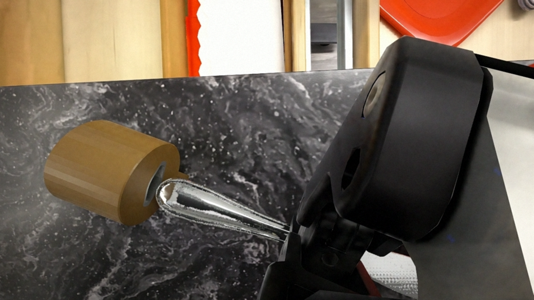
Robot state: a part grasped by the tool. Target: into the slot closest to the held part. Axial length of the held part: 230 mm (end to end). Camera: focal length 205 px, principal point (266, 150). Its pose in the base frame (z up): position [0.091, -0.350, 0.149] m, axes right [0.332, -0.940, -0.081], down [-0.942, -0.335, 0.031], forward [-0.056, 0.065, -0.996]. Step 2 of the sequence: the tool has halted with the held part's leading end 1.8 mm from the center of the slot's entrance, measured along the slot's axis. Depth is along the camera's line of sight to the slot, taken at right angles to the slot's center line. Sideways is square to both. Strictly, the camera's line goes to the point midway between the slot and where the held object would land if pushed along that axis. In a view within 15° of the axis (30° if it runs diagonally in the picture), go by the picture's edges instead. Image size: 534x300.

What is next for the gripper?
Tilt the part's back end 2° toward the bottom of the picture and 3° to the near side, pivoting on its leading end. Move the part 2.4 mm toward the top of the picture and 1.9 mm to the near side. Then slide it straight in.
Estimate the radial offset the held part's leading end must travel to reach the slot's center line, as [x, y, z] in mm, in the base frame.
[2.9, 0.0, 0.8]
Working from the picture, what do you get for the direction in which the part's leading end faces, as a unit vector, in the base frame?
[-0.01, 1.00, 0.07]
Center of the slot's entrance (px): (155, 183)
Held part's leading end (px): (157, 189)
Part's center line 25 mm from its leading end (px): (200, 203)
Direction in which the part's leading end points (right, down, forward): [-0.95, -0.32, 0.00]
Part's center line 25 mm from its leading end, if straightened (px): (199, 205)
